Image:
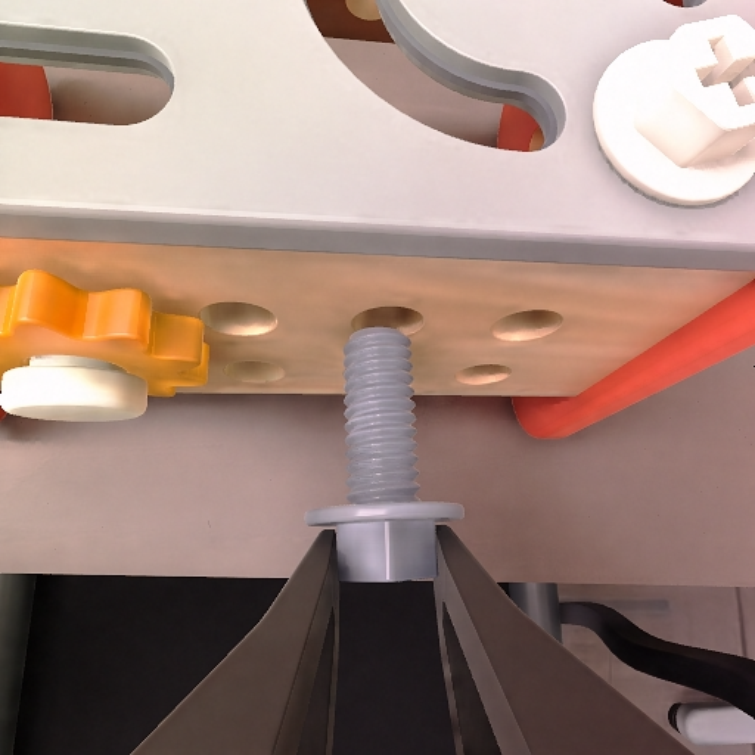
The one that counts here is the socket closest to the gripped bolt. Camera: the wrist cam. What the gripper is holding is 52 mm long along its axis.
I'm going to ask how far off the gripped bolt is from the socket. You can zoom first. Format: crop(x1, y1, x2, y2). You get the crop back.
crop(200, 190, 570, 560)
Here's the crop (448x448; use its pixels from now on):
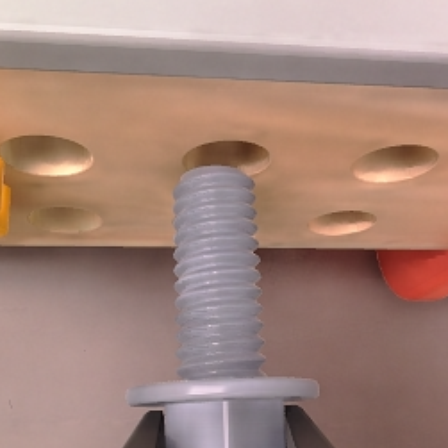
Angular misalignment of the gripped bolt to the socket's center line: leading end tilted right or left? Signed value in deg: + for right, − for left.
0
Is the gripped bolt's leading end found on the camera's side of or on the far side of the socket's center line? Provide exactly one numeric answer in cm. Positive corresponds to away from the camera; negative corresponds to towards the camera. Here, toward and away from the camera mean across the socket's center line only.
-0.23
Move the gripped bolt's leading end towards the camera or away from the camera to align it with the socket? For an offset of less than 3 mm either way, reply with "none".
none
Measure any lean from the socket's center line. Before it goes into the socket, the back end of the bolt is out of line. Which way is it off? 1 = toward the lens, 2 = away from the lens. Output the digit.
2
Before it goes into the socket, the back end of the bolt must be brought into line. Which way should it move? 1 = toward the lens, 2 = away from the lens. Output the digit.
1
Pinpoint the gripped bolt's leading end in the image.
[215, 178]
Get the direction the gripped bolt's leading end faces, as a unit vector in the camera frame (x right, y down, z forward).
[-0.04, -0.95, 0.31]
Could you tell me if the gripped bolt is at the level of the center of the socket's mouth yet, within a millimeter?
No
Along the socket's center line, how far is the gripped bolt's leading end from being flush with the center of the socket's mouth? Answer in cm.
0.48 cm
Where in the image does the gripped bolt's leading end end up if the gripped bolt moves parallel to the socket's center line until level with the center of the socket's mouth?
[215, 156]
